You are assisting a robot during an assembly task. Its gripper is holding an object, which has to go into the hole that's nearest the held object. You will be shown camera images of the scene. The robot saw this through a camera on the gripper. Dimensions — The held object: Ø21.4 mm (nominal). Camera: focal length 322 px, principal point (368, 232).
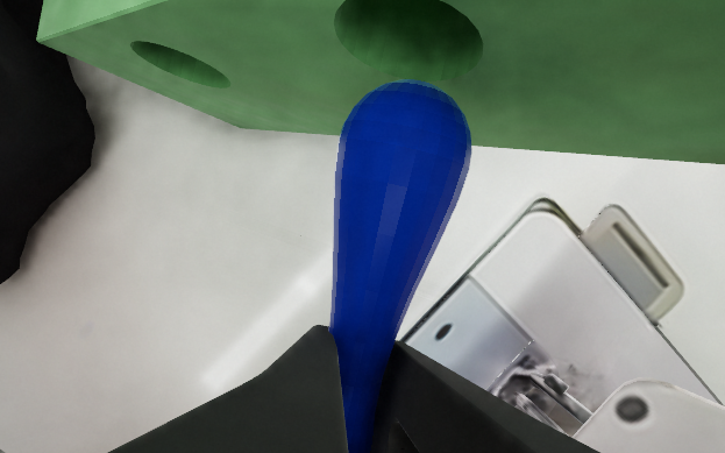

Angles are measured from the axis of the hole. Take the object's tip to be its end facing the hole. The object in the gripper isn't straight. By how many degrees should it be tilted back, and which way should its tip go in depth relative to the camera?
5.5°, tip away from the camera

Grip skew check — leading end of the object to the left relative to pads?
Yes
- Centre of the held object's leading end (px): (419, 84)
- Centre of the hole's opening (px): (406, 44)
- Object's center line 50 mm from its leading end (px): (351, 371)
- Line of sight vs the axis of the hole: 61.6°
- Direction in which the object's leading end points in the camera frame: [0.22, -0.97, -0.14]
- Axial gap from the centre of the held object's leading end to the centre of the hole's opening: 6 mm
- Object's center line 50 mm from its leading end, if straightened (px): (348, 385)
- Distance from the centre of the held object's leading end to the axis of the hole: 3 mm
